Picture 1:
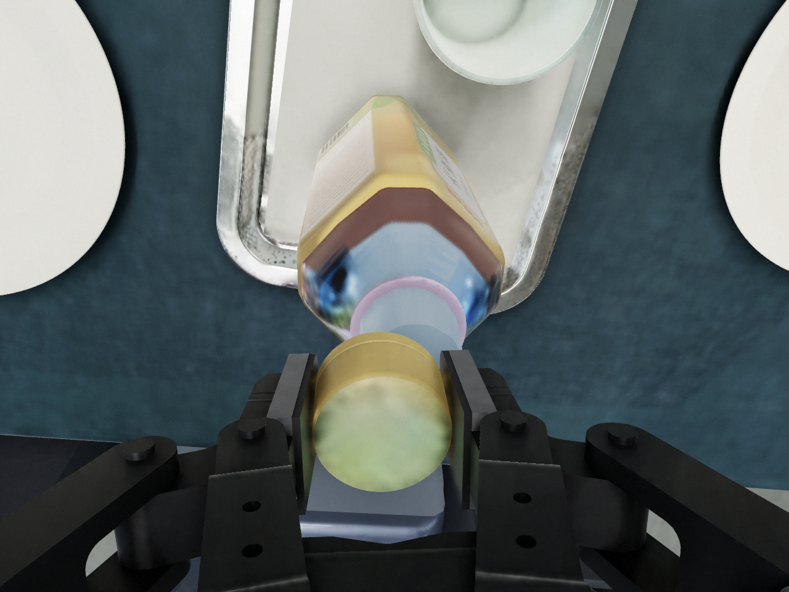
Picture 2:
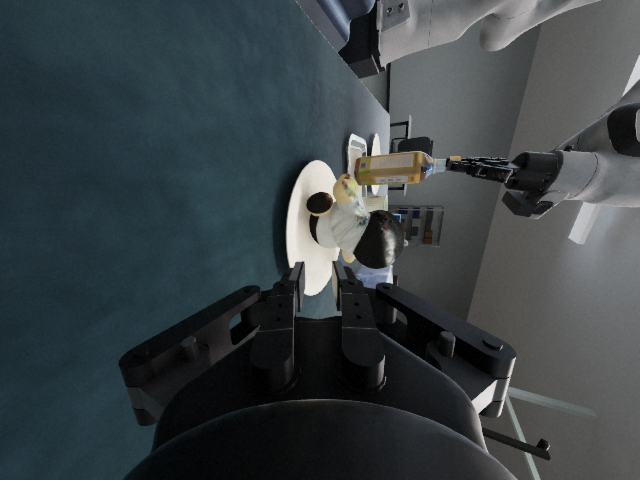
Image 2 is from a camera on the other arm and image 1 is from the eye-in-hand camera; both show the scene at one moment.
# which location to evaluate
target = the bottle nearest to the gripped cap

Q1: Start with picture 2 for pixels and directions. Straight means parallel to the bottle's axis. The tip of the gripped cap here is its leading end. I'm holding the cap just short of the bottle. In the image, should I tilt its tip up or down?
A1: Down

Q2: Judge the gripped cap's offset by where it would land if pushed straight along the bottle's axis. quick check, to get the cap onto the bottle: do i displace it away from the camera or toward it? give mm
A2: toward the camera, 9.0 mm

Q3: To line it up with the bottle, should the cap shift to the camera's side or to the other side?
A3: the camera's side

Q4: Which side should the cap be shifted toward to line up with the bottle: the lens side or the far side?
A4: the lens side

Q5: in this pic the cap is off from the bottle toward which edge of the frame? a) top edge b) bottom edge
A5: a

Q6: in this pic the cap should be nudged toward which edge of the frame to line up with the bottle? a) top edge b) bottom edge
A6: b

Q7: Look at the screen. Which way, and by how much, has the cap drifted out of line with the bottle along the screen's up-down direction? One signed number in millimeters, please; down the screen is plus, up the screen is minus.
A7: -2.4 mm
